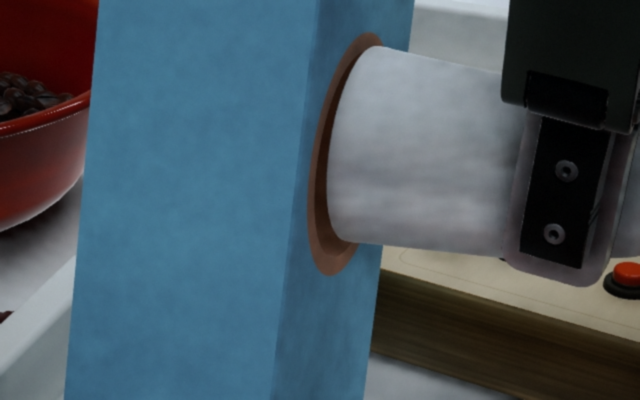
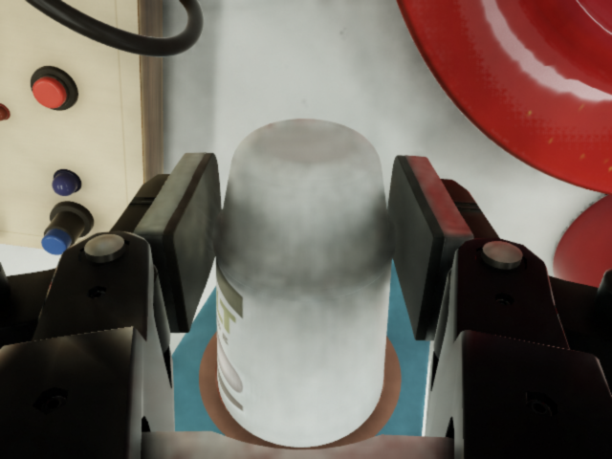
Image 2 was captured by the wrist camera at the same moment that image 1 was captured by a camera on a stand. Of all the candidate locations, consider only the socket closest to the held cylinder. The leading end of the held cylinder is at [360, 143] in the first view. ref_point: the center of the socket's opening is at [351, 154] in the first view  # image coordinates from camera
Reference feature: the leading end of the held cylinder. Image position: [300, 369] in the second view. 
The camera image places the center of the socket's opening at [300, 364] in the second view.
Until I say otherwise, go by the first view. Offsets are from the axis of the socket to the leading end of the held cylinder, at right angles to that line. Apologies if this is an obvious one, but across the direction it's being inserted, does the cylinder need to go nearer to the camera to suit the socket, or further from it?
further

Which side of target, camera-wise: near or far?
Near.

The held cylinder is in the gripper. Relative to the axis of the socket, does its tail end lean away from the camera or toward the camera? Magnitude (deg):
1 deg toward

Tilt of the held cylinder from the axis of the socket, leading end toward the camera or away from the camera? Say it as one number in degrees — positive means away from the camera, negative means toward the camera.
1
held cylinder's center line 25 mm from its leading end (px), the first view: [465, 161]
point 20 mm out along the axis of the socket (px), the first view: [434, 169]
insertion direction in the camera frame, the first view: [-0.93, -0.18, 0.31]
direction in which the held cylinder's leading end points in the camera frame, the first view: [-0.93, -0.17, 0.32]
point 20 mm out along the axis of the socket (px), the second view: [301, 315]
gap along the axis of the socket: 2.2 mm
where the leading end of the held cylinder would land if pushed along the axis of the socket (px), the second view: [300, 374]
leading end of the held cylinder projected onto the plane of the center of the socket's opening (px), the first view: [351, 142]
